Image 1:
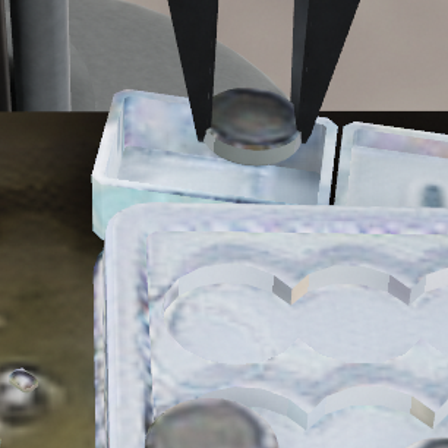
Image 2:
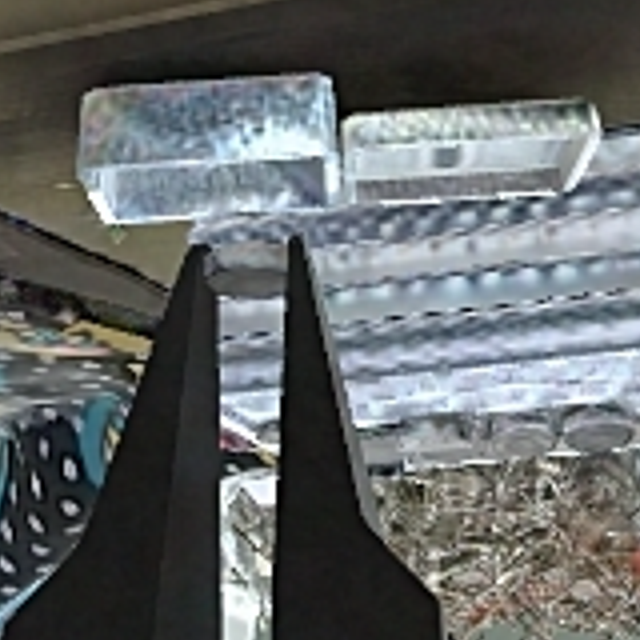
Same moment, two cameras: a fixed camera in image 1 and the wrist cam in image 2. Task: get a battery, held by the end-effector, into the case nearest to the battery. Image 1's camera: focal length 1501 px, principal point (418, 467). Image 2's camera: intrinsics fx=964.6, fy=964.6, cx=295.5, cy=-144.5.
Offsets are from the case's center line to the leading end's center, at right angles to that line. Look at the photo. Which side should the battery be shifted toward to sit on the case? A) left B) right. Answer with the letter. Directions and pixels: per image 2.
A
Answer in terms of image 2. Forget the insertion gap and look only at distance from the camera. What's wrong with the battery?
Too far from the camera.
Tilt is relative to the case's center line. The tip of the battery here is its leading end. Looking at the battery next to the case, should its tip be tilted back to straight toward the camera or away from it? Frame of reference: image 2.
Its tip should be tilted back toward the camera.
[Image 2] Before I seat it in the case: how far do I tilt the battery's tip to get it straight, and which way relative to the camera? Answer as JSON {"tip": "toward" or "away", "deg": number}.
{"tip": "toward", "deg": 2}
